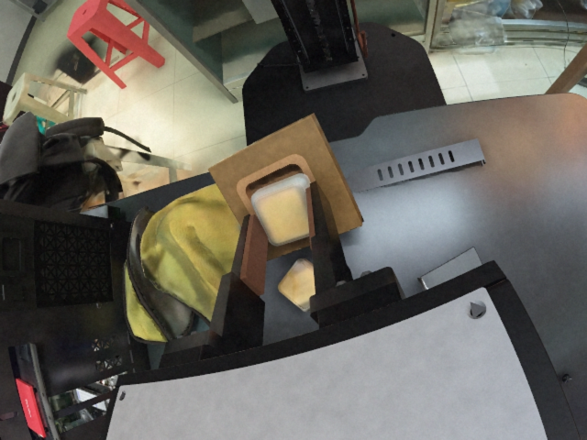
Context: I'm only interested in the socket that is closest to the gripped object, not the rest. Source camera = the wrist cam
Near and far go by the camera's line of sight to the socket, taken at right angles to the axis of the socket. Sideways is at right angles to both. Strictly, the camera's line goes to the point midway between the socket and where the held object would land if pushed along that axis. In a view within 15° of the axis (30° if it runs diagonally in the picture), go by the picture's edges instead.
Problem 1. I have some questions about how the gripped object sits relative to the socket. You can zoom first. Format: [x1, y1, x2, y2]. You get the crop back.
[210, 130, 360, 280]
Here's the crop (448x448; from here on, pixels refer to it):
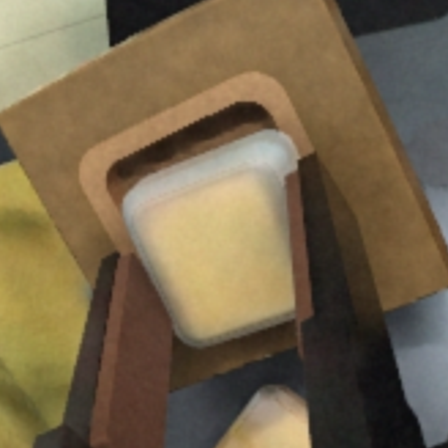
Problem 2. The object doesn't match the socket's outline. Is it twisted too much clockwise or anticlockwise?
clockwise
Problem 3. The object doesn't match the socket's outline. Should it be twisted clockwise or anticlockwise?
anticlockwise
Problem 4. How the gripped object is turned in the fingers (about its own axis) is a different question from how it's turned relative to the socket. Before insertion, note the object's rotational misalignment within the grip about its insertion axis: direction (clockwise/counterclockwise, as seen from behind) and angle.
Clockwise, 6°
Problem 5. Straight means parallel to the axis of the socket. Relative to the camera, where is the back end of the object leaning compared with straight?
Toward the camera
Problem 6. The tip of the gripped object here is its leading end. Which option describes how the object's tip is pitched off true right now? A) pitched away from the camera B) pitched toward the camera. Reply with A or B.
A
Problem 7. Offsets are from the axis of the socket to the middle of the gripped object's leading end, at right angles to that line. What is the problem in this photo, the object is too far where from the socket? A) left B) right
B
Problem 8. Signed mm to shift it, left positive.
5.0 mm
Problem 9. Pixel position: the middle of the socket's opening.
(218,214)
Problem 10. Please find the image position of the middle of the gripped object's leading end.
(238,232)
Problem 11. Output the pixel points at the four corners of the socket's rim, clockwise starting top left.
(95,169), (259,91), (343,260), (182,324)
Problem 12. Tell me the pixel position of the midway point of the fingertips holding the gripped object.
(226,241)
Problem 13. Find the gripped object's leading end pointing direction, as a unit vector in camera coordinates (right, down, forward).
[0.16, -0.35, 0.92]
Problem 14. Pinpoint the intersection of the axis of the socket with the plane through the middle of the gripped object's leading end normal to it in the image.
(213,224)
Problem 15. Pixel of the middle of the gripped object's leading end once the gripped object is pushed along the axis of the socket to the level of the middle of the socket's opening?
(242,222)
